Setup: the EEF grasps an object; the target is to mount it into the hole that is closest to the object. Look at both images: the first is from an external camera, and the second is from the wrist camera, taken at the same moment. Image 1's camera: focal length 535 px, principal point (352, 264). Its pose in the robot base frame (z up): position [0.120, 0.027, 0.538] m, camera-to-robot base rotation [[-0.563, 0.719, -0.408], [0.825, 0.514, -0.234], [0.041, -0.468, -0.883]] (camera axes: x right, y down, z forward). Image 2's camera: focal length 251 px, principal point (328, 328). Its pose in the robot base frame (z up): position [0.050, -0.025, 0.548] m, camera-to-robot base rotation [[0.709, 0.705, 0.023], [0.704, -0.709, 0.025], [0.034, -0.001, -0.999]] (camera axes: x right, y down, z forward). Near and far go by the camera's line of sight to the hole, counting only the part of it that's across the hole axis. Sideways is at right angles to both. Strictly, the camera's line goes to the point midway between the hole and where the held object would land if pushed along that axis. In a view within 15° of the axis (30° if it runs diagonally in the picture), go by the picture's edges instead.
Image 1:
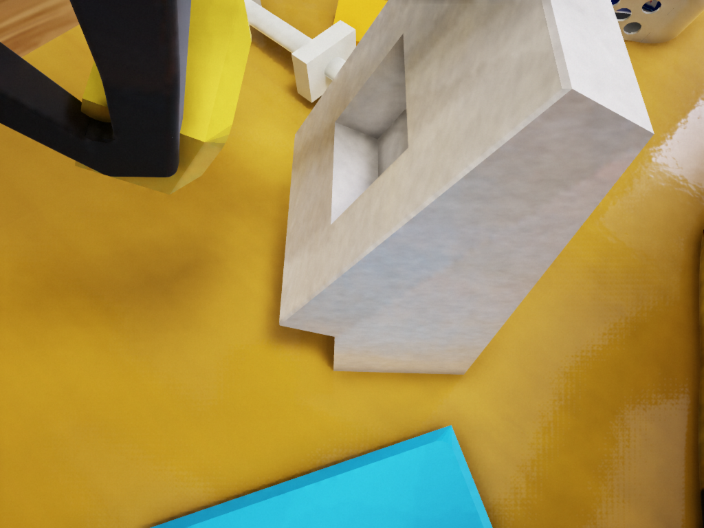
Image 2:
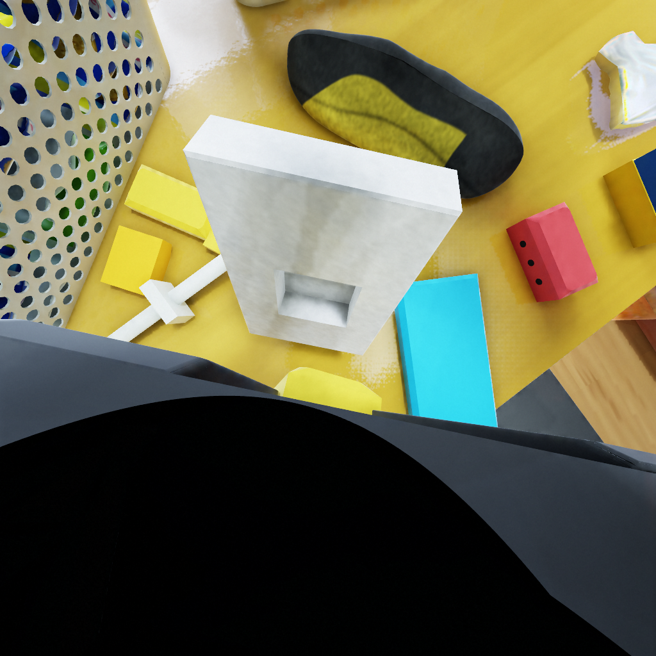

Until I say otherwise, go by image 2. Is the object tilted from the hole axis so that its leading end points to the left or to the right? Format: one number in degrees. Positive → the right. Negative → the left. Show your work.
Leading end at (322, 382)
10 mm back along its center line: (317, 409)
If it were straight, that would be at (317, 409)
The difference has a component of 0.2 px to the left
At about 2.76 px/mm, that's 0.2 / 2.76 = 0.1 mm
Its rear end leans asin(0.1 / 10) = 1° that way, so its leading end points to the right
Answer: +1
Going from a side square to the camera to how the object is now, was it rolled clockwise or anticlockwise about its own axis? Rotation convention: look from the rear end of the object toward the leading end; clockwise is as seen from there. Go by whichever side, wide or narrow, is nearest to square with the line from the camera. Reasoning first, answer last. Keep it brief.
Across its leading end, its midline runs from (288, 373) to (354, 391)
Square to the camera, that would run from (287, 376) to (358, 389)
So it's rolled about 17° clockwise
Answer: Clockwise
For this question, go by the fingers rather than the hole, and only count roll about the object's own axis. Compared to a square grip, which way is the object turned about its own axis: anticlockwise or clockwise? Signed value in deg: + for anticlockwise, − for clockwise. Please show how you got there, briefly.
Across its leading end, its midline runs from (288, 373) to (354, 391)
Square in the fingers, that would run from (287, 375) to (357, 390)
So it's rolled about 11° clockwise
Answer: -11
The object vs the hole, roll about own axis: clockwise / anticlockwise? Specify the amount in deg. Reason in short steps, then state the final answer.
Across its leading end, its midline runs from (288, 373) to (354, 391)
Matched to the hole, that would run from (287, 375) to (357, 389)
So it's rolled about 14° clockwise
Answer: 14 degrees clockwise
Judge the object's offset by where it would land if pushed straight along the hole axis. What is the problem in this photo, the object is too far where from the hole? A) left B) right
B
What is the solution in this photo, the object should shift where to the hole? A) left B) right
A
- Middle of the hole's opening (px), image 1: (365, 132)
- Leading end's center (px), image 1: (224, 109)
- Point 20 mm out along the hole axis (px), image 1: (291, 102)
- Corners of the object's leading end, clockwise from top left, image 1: (257, 18), (229, 143), (194, 187), (220, 83)
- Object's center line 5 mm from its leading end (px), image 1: (200, 100)
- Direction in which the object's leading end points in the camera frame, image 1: [0.86, 0.25, 0.43]
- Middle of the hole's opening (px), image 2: (314, 302)
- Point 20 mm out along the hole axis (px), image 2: (305, 342)
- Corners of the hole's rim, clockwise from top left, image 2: (273, 268), (362, 287), (345, 327), (278, 314)
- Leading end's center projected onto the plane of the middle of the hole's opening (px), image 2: (335, 306)
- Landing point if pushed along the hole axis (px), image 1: (366, 162)
